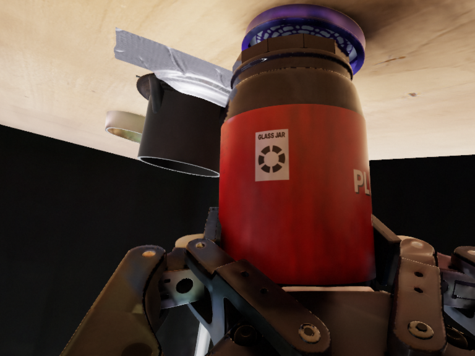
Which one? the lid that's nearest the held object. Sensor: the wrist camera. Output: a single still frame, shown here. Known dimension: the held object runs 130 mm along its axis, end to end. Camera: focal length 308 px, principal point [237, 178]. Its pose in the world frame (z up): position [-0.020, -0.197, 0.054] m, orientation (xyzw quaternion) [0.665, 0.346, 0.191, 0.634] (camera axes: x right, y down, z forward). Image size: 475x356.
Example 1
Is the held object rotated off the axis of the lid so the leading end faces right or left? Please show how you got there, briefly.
Leading end at [289, 67]
50 mm back along its center line: [290, 159]
If it were straight, that would be at [273, 158]
The difference has a component of 17.8 px right
At about 1.99 px/mm, that's 17.8 / 1.99 = 8.9 mm
Its rear end leans asin(8.9 / 50) = 10° that way, so its leading end points left
Answer: left
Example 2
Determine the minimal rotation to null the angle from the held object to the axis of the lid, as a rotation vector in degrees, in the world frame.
[9, -6, 0]
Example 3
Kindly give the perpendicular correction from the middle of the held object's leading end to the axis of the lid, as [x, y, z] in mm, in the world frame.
[8.8, -0.6, 0.0]
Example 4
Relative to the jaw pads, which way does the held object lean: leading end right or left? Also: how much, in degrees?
0 deg
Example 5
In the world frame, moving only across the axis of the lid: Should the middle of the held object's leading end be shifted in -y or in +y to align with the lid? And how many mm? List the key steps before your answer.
Move right ≈ 5.0 mm, along [0.63, 0.78, 0.00]
Move away from the camera ≈ 7.2 mm, along [0.78, -0.63, 0.00]
y: 5.0 × 0.78 + 7.2 × -0.63 = -0.6 mm
Answer: 0.6 mm -y
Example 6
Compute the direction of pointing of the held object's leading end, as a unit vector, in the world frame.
[-0.10, -0.15, -0.98]
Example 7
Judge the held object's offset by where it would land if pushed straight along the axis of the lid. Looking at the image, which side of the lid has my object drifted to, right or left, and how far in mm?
Left, 5.0 mm
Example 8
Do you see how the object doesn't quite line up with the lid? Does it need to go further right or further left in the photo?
It needs to go further right.
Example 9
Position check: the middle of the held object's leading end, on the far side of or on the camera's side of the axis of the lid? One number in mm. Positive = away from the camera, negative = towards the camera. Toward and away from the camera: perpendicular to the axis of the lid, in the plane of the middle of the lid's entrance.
-7.2
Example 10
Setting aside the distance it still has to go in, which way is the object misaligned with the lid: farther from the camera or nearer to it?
Nearer
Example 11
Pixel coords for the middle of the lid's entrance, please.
[300, 58]
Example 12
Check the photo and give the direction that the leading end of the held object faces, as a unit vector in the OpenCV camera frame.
[0.01, -0.99, 0.16]
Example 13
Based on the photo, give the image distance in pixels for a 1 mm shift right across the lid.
1.8
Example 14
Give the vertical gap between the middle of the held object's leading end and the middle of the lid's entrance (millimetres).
9.5
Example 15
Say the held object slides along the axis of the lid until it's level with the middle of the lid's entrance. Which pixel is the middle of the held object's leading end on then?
[292, 50]
